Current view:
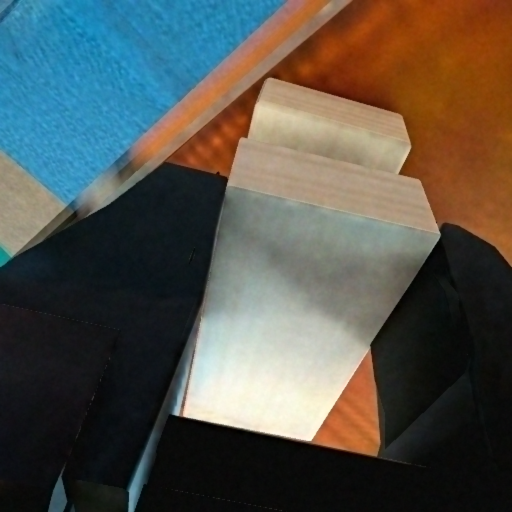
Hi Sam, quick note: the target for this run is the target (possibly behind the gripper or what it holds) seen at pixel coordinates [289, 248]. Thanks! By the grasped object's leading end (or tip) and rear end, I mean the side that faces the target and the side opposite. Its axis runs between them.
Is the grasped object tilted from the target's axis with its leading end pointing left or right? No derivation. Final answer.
Left
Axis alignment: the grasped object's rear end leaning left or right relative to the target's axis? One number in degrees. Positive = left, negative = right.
-3
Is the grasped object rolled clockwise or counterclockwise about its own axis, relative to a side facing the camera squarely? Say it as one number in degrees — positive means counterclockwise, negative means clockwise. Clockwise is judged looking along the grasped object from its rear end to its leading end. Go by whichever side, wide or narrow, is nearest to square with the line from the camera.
-12
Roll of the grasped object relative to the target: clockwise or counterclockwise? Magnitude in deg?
Counterclockwise, 1°
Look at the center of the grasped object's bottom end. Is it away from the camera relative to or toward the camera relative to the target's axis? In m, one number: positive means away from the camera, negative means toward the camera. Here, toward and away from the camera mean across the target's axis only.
0.000
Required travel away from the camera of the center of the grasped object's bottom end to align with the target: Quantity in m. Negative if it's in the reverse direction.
0.000
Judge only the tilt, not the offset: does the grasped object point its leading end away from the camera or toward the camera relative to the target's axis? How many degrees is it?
Toward, 1°
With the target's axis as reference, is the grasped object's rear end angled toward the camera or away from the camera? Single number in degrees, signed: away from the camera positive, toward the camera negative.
1
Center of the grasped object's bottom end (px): [283, 290]
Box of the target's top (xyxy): [205, 98, 416, 347]
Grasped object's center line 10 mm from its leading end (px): [281, 328]
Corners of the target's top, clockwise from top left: [254, 98], [416, 143], [313, 347], [205, 319]
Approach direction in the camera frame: [0.14, -0.63, 0.77]
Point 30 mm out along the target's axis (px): [275, 355]
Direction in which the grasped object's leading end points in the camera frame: [0.09, -0.65, 0.76]
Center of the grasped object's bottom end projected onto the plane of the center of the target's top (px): [289, 248]
